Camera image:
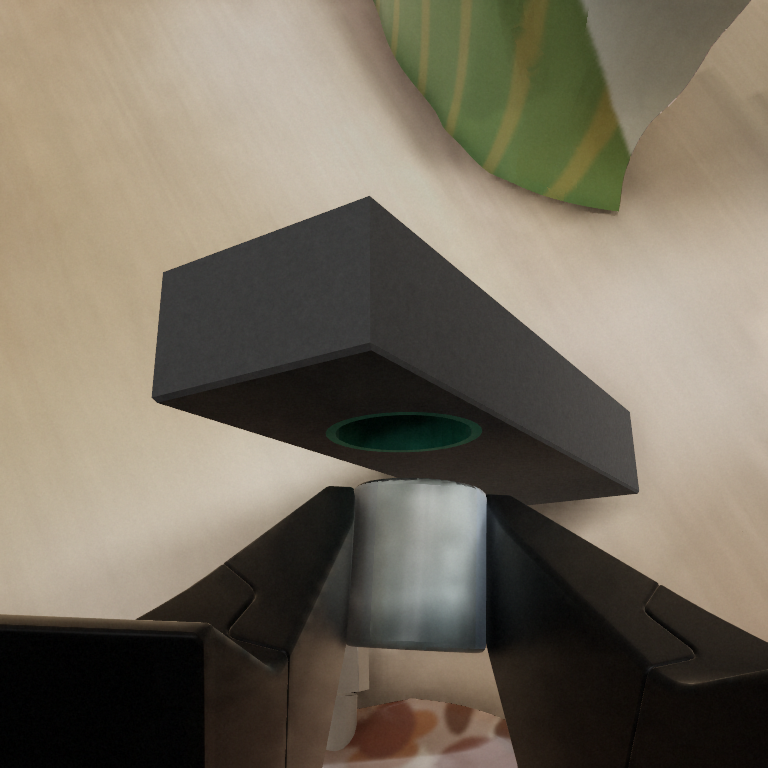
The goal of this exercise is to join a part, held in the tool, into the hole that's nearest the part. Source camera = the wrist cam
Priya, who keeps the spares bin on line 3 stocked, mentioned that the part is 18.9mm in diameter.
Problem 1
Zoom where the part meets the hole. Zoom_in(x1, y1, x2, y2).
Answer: zoom_in(250, 330, 580, 660)
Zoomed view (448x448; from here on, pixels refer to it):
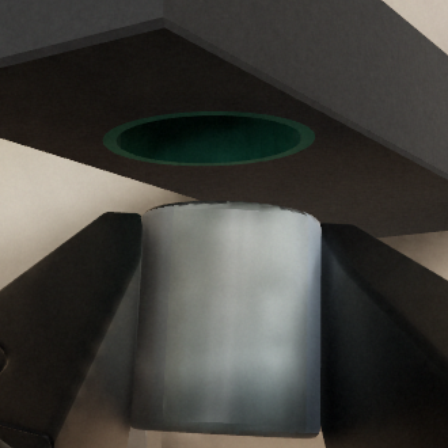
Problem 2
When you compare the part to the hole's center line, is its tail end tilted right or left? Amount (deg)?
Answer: left, 3 deg
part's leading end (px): (230, 217)
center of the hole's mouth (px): (208, 141)
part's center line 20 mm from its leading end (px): (223, 418)
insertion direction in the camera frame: [-0.01, -0.95, 0.32]
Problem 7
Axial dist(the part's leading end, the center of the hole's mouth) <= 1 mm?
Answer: no
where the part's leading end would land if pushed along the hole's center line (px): (228, 141)
